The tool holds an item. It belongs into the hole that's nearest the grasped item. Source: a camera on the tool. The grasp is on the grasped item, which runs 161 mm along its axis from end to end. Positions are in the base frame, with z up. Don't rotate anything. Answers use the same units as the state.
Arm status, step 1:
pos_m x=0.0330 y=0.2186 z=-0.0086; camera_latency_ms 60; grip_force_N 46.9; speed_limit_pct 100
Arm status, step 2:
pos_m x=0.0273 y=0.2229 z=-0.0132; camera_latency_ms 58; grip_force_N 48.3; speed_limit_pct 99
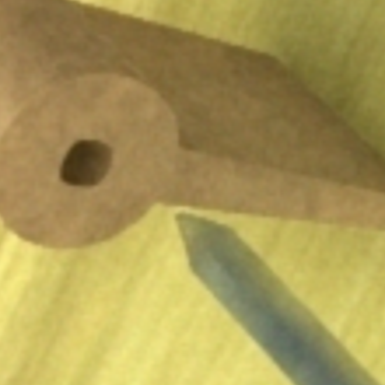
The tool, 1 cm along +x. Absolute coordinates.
x=0.0373 y=0.2229 z=-0.0132
